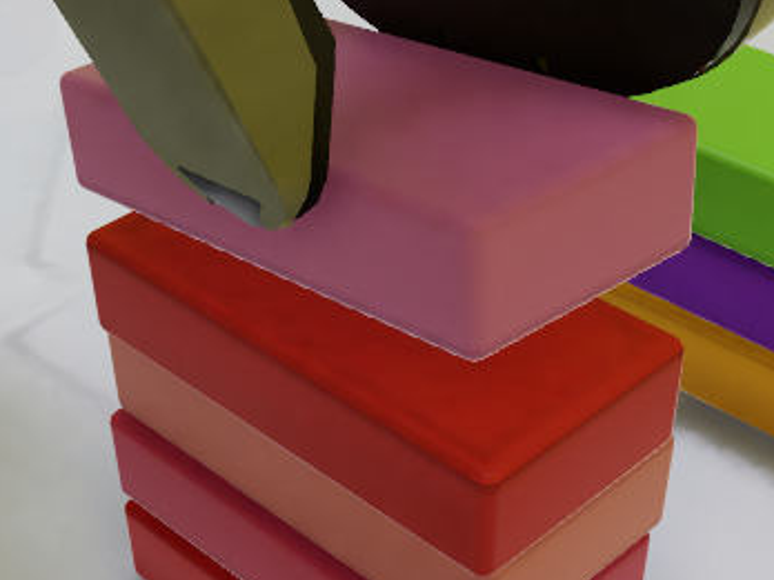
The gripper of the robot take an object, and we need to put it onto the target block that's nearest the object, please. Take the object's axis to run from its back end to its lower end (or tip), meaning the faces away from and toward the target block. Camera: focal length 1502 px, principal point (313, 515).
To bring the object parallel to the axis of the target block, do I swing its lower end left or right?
left

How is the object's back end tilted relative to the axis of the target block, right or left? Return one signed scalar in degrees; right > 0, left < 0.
-3

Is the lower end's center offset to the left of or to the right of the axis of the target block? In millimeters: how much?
left, 1 mm

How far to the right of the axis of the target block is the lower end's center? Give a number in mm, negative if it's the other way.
-1

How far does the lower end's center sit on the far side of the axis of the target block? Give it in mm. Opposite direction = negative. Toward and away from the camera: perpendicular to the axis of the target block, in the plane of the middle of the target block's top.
0

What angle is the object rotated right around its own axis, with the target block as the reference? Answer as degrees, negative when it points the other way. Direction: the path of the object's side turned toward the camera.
-2

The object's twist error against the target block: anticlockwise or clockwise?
The twist error is clockwise.

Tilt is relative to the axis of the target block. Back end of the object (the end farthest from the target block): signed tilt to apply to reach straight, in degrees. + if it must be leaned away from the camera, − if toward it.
-8°
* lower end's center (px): (360, 216)
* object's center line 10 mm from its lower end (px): (352, 119)
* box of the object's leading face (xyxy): [73, 108, 697, 370]
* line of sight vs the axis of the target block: 56 deg
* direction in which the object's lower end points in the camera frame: [0.09, 0.81, 0.58]
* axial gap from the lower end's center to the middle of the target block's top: 8 mm
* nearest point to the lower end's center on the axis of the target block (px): (365, 217)
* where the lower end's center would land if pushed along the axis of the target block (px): (361, 281)
